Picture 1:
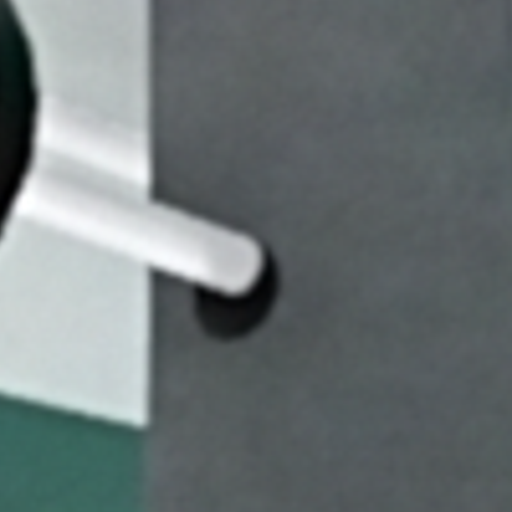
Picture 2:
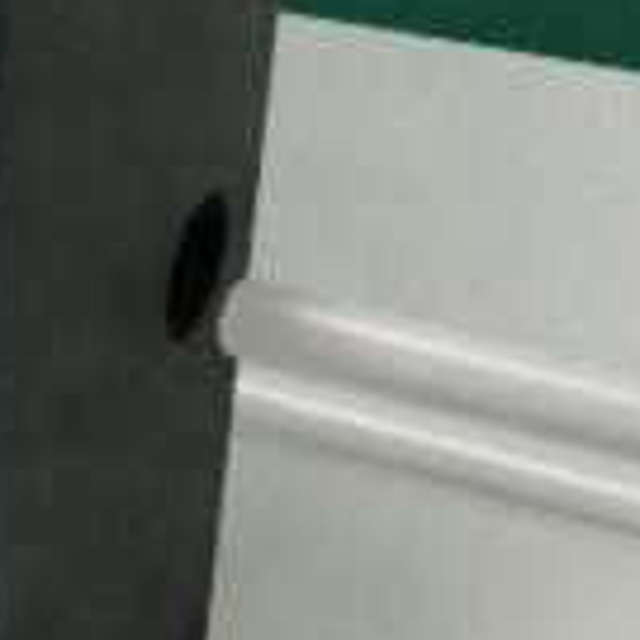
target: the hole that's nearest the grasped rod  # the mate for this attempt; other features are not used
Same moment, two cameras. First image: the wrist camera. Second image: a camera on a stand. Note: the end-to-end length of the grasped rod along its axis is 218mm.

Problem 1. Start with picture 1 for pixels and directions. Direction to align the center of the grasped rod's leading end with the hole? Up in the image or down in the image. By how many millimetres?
Down, 2.1 mm

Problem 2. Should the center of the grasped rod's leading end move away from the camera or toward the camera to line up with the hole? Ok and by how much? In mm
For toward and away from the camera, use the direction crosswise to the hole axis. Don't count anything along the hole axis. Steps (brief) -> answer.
Picture 1: leading end at (243, 266), hole at (235, 290)
Picture 2: leading end at (227, 313), hole at (197, 267)
Let g be the gap along the axis, d the offset away from picture 1's camera, and s the offset downward in picture 1
s ≈ -2.1 mm
In picture 1 it looks 0.2 mm out along the axis: 0.64 g + 0.77 d + 0.01 s = 0.2
In picture 2 it looks 2.4 mm out along the axis: 0.95 g + 0.3 d = 2.4
Solving: g = 3.3 mm, d = -2.5 mm
So: Away, 2.5 mm
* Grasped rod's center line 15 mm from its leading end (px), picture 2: (481, 379)
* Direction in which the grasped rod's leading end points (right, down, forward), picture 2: [-0.92, -0.28, 0.28]
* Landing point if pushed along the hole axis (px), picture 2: (175, 299)
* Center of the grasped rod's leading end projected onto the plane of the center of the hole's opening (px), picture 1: (265, 274)
